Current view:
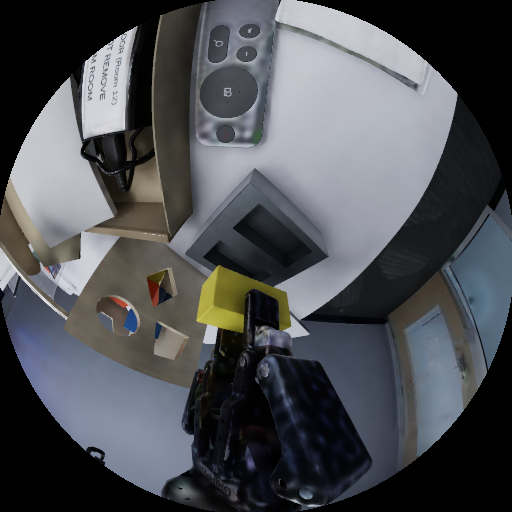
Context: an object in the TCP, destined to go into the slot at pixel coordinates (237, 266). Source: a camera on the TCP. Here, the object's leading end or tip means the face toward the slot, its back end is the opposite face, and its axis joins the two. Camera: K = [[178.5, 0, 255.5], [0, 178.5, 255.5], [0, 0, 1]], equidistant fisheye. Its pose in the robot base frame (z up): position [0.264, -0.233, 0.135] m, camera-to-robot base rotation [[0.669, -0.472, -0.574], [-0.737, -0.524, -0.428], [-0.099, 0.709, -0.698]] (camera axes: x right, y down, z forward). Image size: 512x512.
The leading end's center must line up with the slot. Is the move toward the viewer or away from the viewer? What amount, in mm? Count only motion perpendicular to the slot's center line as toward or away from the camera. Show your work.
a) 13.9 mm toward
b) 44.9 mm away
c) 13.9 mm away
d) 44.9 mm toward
Leading end at [245, 289], slot at [237, 266]
Gap along the axis ≈ 31.2 mm
Pushed straight in, it lands at [250, 258]
Its miss has a component of 10.4 px toward the viewer
Scale that way ≈ 0.75 px/mm
Offset = 10.4 / 0.75 = 13.9 mm
Answer: c
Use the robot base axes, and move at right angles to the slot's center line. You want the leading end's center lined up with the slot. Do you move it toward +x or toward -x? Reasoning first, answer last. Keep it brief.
Move to the right ≈ -9.8 mm, along [0.53, -0.85, 0.00]
Move away from the viewer ≈ 13.7 mm, along [-0.85, -0.53, 0.00]
x: -9.8 × 0.53 + 13.7 × -0.85 = -16.8 mm
Answer: -x
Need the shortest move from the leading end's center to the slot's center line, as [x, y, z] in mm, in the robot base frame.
[-16.8, 1.0, 0.0]
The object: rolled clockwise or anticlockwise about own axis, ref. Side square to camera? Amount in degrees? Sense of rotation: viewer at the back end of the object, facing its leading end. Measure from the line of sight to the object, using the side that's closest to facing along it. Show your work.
Across its leading end, its midline runs from [209, 275] to [275, 299]
Square to the camera, that would run from [206, 288] to [284, 289]
So it's rolled about 32° clockwise
Answer: 32° clockwise
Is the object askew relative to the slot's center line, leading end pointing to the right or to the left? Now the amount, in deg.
7° left
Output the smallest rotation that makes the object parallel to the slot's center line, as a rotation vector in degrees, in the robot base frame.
[-6, -4, 0]
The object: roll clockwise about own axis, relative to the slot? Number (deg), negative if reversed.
-7
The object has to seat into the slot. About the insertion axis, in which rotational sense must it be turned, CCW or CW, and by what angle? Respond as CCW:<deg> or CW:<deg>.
CW:7
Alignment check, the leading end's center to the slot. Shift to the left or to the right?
left
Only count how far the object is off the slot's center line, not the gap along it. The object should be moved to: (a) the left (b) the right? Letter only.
a
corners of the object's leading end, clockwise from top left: [218, 264], [287, 291], [265, 306], [202, 285]
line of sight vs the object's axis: 57°
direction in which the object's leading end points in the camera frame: [-0.02, -0.72, 0.69]
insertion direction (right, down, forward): [0.10, -0.71, 0.70]
